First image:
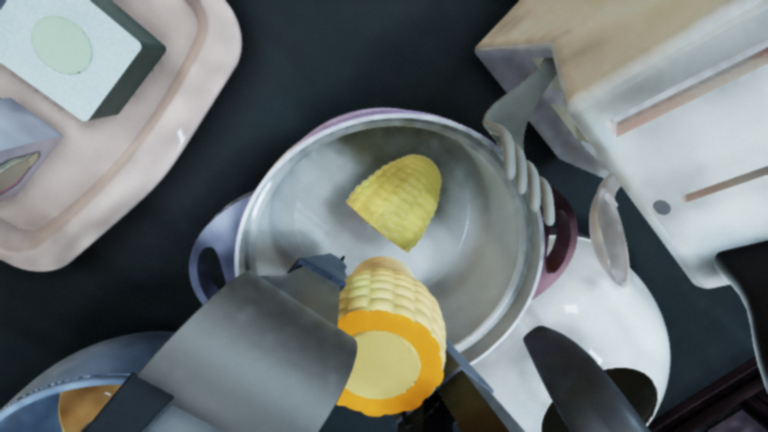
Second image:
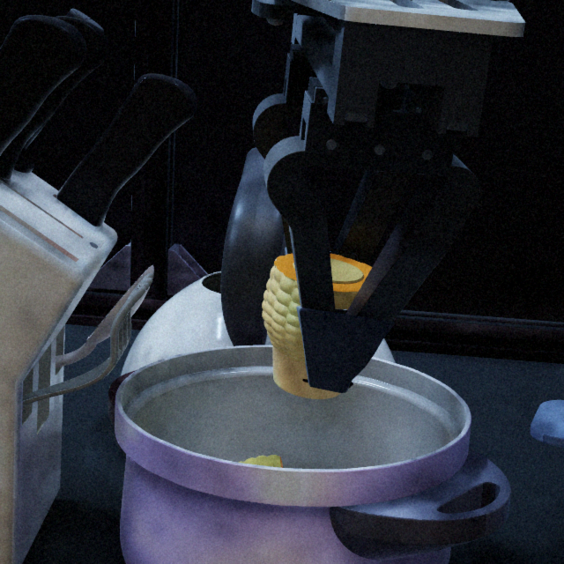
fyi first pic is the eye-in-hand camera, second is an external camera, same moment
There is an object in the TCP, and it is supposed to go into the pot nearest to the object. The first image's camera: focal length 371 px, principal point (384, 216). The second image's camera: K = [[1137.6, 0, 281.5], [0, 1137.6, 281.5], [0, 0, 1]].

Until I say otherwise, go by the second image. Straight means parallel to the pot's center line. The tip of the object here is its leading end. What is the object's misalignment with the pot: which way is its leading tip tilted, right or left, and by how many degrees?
Left, 6 degrees
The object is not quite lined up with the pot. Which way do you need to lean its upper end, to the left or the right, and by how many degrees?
To the left, 6°
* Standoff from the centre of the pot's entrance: 7.6 mm
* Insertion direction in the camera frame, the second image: [-0.05, 0.97, 0.23]
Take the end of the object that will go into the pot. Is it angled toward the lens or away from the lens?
Away from the lens
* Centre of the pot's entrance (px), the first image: (395, 271)
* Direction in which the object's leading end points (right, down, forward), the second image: [-0.16, 0.93, 0.34]
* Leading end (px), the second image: (308, 383)
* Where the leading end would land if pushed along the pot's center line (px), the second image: (306, 406)
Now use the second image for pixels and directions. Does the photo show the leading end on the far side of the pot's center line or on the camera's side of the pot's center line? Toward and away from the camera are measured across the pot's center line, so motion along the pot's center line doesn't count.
Camera's side
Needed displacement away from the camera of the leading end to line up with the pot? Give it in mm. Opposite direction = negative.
3.9
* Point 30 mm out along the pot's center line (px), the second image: (298, 310)
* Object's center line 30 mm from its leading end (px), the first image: (378, 344)
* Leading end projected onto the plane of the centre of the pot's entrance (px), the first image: (379, 273)
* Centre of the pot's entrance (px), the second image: (293, 401)
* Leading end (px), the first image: (382, 284)
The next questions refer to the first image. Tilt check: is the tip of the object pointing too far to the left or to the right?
right
